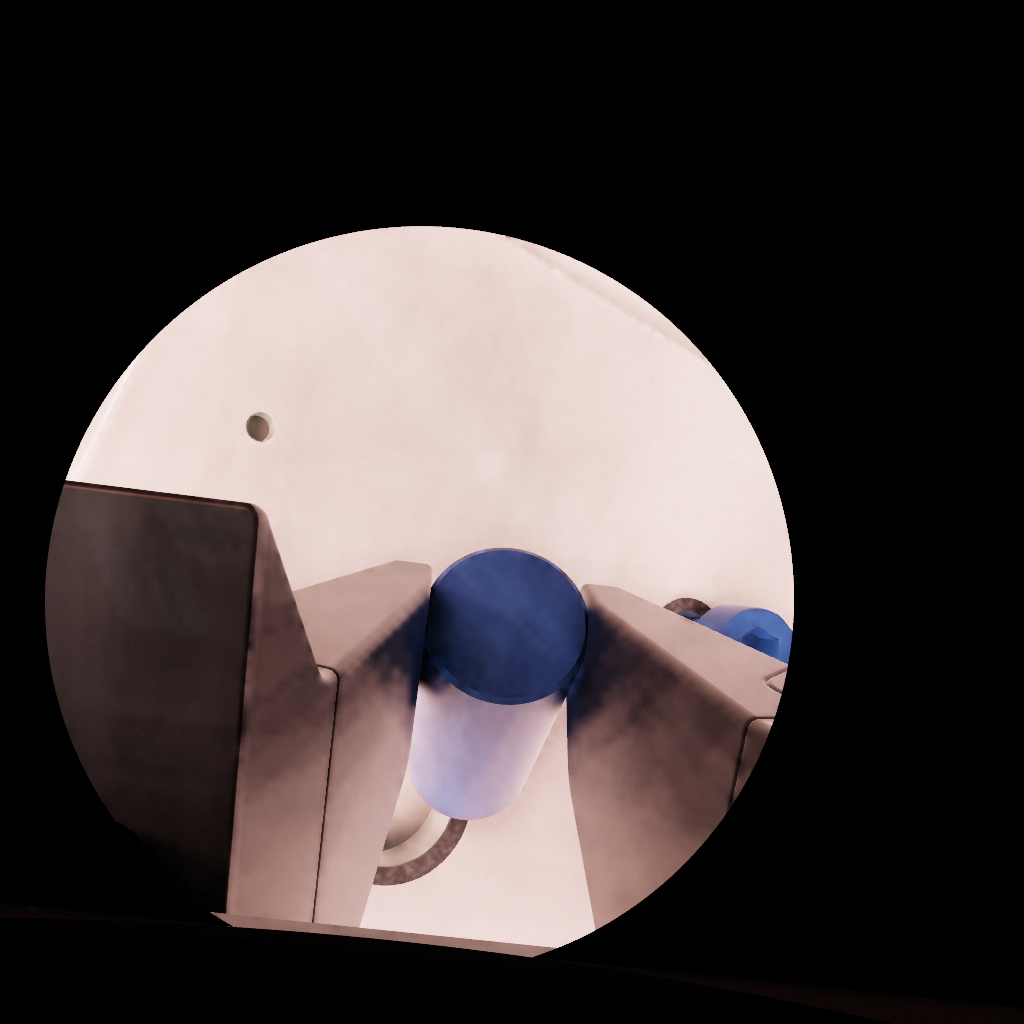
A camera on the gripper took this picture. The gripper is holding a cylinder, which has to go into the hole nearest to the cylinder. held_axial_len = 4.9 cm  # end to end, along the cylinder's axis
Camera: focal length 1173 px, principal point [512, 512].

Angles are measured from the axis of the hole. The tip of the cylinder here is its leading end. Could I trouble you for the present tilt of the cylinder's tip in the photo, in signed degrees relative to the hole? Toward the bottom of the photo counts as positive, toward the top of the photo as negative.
+26.4°

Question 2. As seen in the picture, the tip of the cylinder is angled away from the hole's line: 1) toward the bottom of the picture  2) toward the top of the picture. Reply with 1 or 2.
1

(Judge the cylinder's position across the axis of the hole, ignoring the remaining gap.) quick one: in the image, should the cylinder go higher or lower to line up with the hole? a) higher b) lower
b

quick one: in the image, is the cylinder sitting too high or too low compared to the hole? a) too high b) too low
a

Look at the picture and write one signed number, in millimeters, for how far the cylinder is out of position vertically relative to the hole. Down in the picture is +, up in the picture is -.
-6 mm

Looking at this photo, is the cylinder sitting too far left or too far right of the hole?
It's sitting too far right.

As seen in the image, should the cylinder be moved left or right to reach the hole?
Left

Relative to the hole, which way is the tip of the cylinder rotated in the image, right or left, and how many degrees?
Right, 13.6 degrees

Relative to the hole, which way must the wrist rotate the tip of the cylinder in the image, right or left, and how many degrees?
Left, 13.6 degrees
